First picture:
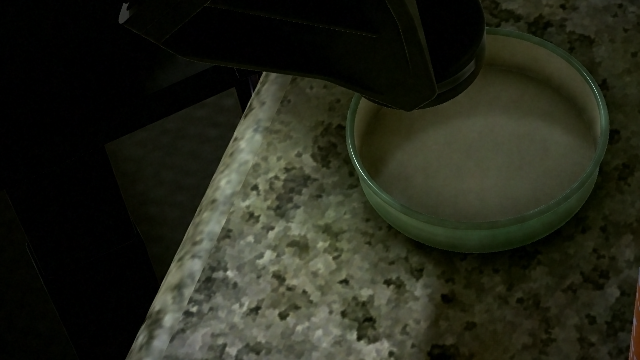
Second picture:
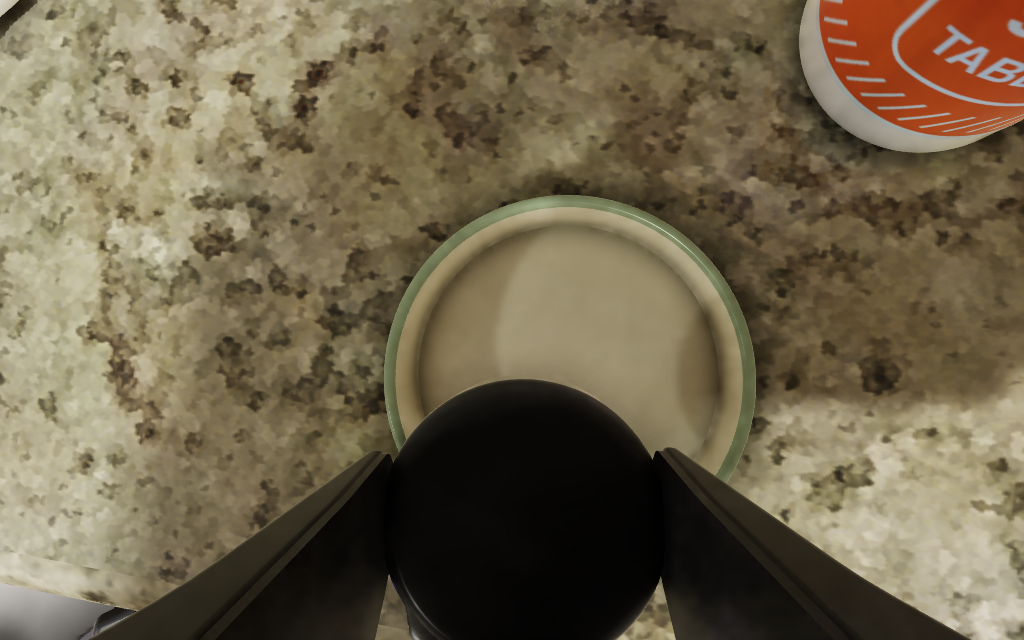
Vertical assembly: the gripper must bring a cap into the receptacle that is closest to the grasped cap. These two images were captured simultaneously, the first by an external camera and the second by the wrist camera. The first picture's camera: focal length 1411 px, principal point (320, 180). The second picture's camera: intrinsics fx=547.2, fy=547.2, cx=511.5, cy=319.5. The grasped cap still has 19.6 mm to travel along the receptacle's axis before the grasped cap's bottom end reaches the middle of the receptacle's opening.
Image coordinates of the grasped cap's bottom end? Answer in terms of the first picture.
(412, 53)
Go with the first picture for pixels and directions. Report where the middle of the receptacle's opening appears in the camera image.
(475, 120)
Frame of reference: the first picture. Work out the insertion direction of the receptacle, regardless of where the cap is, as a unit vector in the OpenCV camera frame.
[0.11, 0.61, 0.78]
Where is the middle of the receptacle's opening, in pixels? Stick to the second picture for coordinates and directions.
(563, 379)
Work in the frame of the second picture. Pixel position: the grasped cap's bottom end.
(524, 498)
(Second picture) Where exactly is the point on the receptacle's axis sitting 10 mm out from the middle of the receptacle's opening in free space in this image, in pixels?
(562, 383)
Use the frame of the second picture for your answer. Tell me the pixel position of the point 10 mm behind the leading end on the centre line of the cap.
(523, 518)
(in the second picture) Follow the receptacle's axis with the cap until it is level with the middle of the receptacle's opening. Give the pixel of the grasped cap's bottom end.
(532, 469)
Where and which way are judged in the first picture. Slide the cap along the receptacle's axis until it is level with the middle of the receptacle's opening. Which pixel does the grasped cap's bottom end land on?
(416, 99)
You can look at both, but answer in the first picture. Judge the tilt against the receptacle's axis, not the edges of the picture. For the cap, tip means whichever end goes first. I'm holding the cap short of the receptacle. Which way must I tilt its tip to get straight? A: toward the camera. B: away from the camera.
A
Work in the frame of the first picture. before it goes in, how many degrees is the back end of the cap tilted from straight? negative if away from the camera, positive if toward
+4°
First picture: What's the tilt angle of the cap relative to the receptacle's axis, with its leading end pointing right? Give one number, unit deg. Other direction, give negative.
+1
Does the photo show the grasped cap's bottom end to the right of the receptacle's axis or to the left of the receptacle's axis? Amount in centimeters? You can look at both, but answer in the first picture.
left, 1.63 cm
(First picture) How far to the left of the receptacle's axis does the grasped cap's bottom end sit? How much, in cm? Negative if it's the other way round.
+1.63
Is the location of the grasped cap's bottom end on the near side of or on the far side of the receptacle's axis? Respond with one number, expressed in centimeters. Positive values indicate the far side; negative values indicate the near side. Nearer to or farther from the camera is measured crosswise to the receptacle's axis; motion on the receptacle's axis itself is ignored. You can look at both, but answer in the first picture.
+0.94
